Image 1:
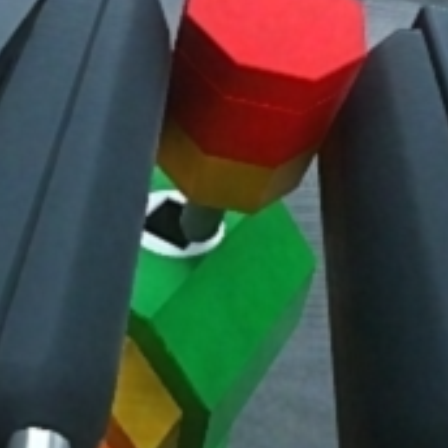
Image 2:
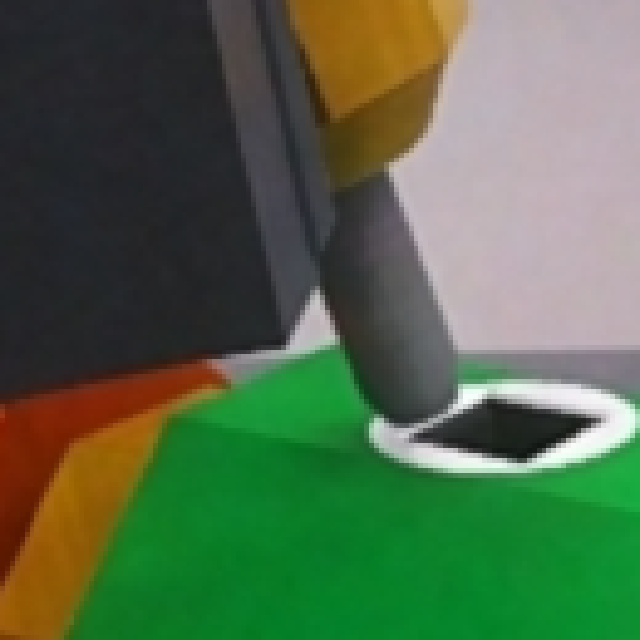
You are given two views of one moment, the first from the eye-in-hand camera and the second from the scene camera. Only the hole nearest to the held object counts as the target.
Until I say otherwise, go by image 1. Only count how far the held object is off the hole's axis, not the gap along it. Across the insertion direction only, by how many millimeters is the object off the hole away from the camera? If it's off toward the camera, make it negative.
-3 mm
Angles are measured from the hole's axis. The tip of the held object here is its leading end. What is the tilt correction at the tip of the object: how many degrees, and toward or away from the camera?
16° toward the camera
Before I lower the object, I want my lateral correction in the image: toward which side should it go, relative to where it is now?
The left.
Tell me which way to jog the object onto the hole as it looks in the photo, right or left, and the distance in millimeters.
Left, 3 millimeters
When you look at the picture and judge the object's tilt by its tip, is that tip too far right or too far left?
The tip is too far left.
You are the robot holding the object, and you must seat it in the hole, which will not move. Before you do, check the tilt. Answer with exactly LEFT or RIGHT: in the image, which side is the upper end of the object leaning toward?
RIGHT
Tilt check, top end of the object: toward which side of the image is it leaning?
Right
